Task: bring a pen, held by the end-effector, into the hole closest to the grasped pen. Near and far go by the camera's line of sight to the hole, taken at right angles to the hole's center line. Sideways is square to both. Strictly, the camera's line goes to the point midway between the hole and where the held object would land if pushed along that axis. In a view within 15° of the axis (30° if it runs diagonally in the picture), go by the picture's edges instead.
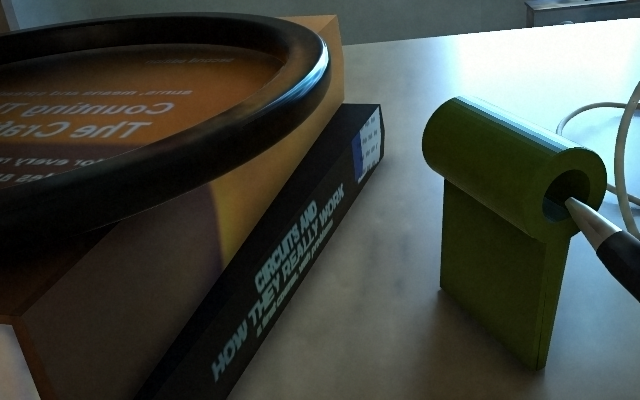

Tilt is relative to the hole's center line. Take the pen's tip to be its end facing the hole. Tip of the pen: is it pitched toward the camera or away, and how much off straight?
Toward, 14.2°

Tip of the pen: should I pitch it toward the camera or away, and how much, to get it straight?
Away, 14.2°

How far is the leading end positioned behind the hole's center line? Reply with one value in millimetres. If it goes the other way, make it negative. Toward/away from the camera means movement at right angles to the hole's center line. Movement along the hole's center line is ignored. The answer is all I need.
-0.5
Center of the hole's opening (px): [566, 197]
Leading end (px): [568, 200]
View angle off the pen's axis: 64.5 degrees
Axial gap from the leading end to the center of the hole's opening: 1.7 mm
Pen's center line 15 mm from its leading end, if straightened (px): [611, 224]
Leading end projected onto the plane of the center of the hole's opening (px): [564, 198]
